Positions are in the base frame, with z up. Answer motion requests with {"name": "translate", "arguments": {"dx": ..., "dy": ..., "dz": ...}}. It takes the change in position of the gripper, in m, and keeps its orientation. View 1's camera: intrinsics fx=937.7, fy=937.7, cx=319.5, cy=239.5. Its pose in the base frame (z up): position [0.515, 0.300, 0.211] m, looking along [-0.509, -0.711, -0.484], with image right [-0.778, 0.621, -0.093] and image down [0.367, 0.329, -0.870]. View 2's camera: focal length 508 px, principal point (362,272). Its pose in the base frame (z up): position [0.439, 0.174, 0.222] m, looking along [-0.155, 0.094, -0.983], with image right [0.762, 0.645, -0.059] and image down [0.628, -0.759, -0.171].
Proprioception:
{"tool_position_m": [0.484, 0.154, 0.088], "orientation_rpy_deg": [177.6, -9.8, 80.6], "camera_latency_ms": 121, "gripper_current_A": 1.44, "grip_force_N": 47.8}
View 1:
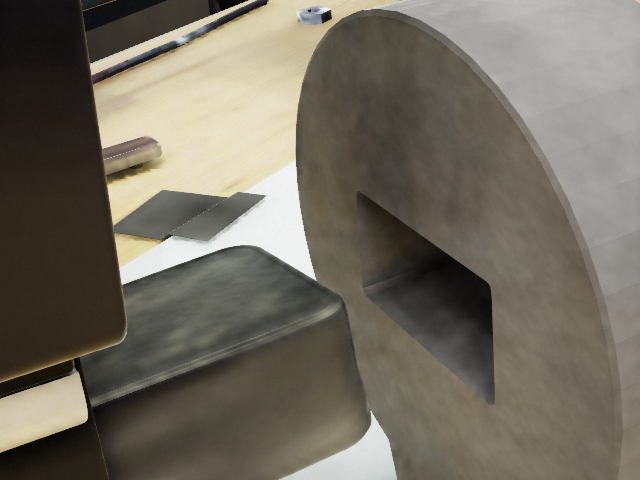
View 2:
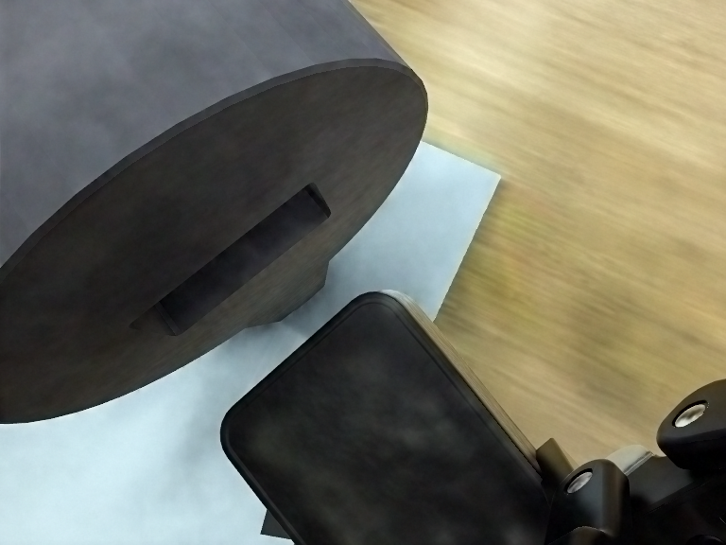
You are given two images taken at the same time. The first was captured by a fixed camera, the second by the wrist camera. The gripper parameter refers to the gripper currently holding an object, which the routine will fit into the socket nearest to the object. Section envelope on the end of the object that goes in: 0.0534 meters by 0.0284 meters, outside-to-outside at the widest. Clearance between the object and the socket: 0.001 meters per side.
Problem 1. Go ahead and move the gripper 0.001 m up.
{"name": "translate", "arguments": {"dx": 0.000, "dy": 0.000, "dz": 0.001}}

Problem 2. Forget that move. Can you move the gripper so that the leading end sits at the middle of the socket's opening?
{"name": "translate", "arguments": {"dx": -0.026, "dy": 0.004, "dz": -0.002}}
